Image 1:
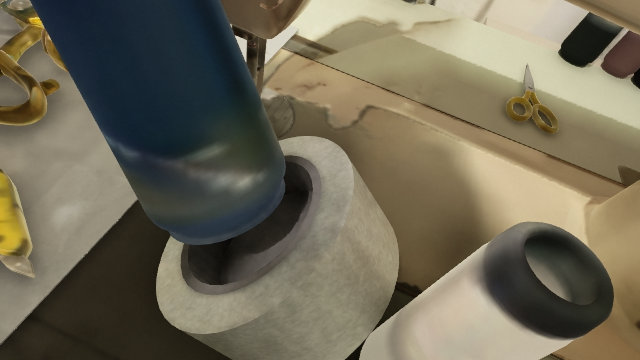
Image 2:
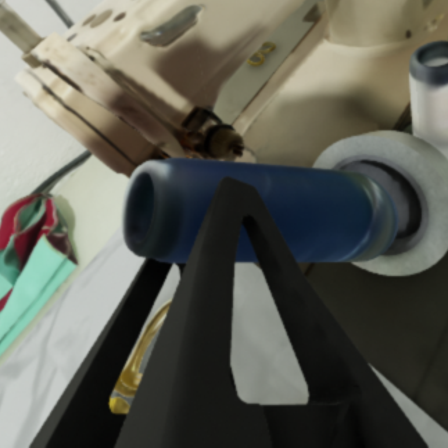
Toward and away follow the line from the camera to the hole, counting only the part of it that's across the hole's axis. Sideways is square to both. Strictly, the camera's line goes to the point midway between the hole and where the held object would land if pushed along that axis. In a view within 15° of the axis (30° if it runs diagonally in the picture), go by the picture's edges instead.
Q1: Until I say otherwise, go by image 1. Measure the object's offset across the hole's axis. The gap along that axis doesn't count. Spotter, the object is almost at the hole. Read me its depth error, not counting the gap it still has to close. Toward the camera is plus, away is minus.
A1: -6.5 mm

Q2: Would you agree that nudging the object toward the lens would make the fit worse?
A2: No

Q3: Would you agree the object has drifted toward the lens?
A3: No

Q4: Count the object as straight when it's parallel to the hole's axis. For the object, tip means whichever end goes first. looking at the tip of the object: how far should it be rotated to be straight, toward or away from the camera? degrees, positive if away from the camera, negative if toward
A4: -3°

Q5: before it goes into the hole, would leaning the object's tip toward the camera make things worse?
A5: no

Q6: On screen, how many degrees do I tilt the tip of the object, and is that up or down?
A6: 17°, up
